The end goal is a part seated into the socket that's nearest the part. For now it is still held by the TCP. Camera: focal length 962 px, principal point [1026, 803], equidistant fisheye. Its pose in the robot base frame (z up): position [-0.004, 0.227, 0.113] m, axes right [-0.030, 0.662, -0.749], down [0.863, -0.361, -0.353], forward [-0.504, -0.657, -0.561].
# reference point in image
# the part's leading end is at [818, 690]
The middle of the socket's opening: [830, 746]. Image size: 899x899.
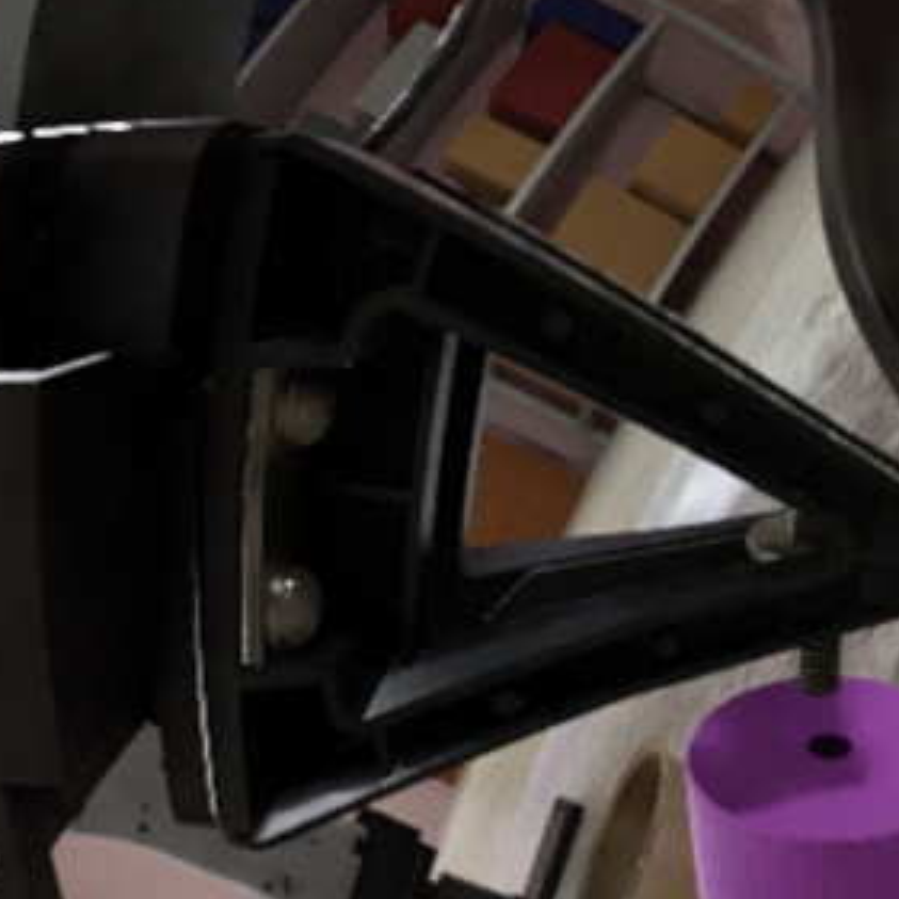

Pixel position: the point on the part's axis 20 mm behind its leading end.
[825, 553]

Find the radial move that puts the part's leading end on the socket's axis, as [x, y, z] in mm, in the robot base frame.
[-1.8, 0.1, -1.6]

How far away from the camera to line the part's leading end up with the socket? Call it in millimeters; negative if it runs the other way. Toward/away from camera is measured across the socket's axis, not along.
2

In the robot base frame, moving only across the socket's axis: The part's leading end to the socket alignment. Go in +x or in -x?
-x

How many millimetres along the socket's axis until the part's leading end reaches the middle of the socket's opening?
10 mm

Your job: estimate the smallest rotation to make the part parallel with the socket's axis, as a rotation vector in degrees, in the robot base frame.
[1, 0, 0]

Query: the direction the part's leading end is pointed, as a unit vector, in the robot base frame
[0.39, -0.77, -0.50]

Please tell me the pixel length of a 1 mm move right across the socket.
7.0

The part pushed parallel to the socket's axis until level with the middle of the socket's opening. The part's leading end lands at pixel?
[818, 753]
